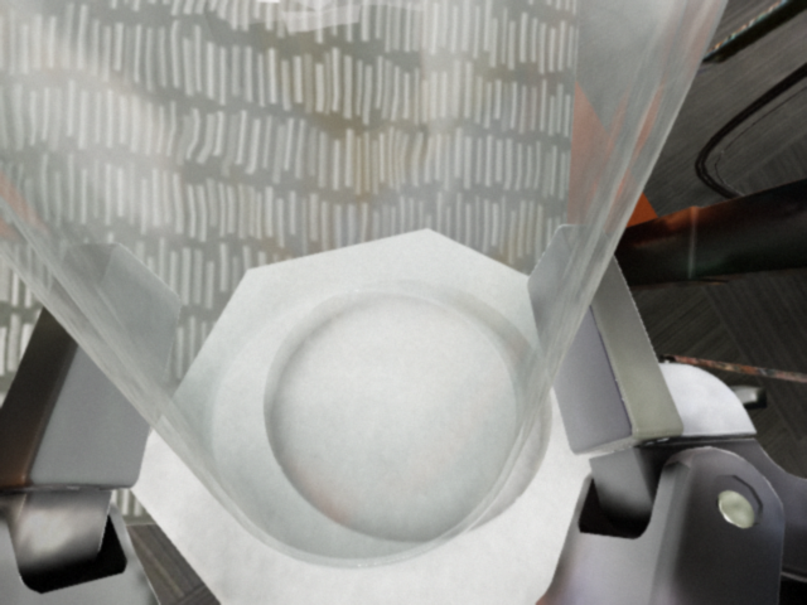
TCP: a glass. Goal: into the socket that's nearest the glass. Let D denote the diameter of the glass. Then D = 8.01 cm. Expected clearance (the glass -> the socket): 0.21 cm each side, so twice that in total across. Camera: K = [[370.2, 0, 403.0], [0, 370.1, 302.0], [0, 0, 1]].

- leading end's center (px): (367, 390)
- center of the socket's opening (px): (409, 377)
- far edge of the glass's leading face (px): (376, 289)
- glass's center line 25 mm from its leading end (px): (361, 329)
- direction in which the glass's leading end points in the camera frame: [-0.01, 0.71, 0.70]
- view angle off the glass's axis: 32°
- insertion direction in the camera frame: [-0.05, 0.67, 0.74]
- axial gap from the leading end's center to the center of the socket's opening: 7.8 mm
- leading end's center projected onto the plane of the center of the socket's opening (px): (368, 404)
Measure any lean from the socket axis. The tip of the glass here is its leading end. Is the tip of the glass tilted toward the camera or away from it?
toward
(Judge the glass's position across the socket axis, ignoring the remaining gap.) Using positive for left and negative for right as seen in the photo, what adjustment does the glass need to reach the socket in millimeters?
-11.6 mm
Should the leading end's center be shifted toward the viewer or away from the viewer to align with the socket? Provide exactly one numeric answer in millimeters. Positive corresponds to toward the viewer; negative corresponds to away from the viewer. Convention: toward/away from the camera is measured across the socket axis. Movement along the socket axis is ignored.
-9.0
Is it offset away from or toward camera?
Toward
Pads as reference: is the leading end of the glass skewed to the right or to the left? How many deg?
0°
